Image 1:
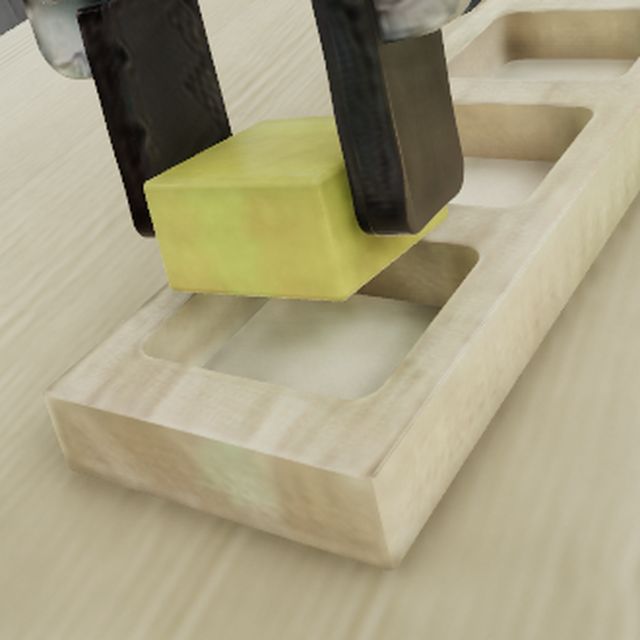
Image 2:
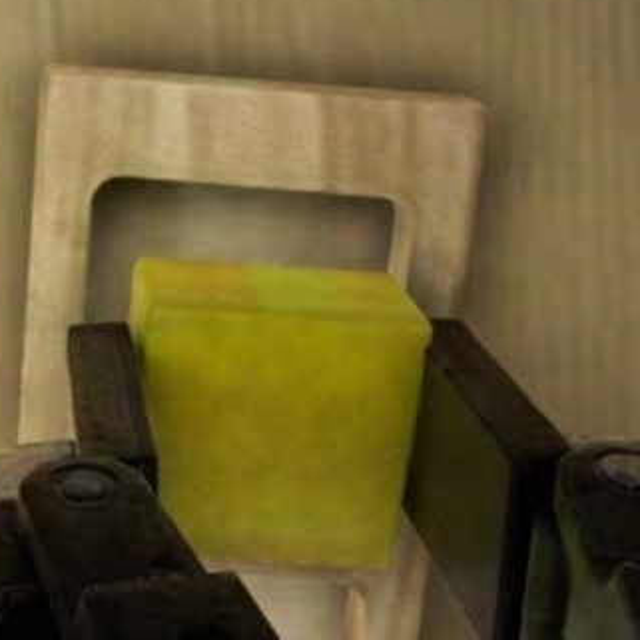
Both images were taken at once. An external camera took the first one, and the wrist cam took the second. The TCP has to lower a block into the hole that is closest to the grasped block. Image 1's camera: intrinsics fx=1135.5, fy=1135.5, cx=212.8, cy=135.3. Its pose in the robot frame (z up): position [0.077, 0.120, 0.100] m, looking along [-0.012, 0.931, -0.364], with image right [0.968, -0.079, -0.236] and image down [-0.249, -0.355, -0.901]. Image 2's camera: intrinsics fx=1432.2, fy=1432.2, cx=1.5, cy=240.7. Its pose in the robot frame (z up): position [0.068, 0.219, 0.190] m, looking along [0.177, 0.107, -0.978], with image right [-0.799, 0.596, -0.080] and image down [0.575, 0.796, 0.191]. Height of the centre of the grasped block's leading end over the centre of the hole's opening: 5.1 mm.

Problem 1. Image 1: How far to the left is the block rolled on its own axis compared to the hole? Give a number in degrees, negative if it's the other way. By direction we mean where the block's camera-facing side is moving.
0

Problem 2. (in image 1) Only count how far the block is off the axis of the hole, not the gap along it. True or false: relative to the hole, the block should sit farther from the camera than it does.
False

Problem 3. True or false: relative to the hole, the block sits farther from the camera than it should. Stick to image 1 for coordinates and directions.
True

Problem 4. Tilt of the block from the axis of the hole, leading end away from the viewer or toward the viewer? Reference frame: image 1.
toward

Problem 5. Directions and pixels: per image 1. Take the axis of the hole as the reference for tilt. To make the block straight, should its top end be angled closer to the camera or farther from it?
It should be angled closer to the camera.

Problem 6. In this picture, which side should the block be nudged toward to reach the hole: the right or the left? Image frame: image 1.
It should be nudged toward the left.

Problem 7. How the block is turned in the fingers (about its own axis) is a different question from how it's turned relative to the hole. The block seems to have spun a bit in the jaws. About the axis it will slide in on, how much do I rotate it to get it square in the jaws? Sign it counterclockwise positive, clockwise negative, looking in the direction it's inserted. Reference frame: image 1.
5°

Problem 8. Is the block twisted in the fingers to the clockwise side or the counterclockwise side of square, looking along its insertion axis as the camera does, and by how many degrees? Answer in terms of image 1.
the clockwise side, 5 degrees
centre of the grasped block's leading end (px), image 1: (311, 255)
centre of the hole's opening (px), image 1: (312, 299)
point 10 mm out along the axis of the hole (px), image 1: (297, 240)
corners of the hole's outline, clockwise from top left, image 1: (129, 351), (272, 223), (492, 248), (366, 403)
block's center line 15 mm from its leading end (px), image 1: (288, 159)
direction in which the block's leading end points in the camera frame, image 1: [0.24, 0.95, 0.21]
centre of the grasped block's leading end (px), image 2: (248, 380)
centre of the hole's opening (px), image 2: (237, 338)
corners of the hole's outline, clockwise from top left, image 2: (92, 173), (418, 200), (379, 499), (67, 469)
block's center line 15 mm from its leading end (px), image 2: (271, 434)
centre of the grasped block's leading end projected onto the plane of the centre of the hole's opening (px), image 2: (244, 368)
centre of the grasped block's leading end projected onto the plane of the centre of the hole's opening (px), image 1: (318, 285)
